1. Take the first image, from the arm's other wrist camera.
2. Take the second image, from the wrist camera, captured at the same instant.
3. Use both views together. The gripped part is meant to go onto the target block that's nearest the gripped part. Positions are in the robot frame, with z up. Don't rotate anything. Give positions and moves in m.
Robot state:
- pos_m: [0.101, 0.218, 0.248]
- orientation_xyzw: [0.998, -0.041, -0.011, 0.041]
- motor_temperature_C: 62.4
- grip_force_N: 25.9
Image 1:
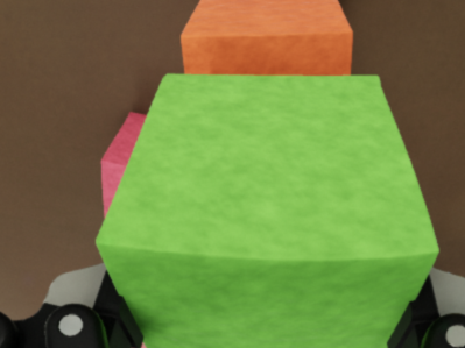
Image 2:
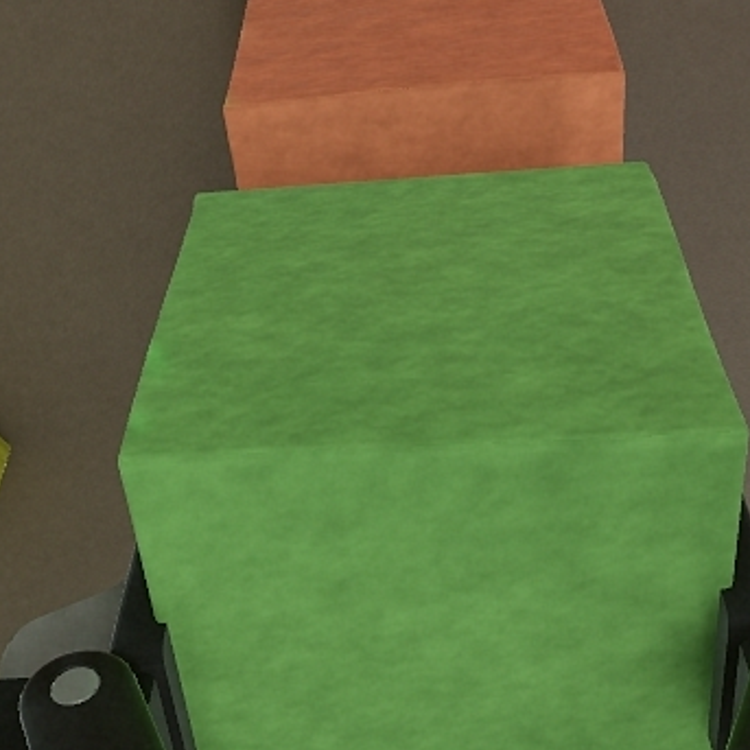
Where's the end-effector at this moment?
[0.101, 0.218, 0.248]

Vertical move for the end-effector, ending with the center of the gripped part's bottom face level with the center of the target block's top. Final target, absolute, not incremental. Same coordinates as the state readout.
[0.101, 0.218, 0.219]

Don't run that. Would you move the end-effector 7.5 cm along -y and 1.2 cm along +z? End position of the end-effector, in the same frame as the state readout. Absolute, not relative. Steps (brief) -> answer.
Now at [0.101, 0.218, 0.248]
Move by [0.000, -0.075, 0.012]
x: 0.101 + 0.000 = 0.101
y: 0.218 - 0.075 = 0.143
z: 0.248 + 0.012 = 0.260
Final answer: [0.101, 0.143, 0.260]
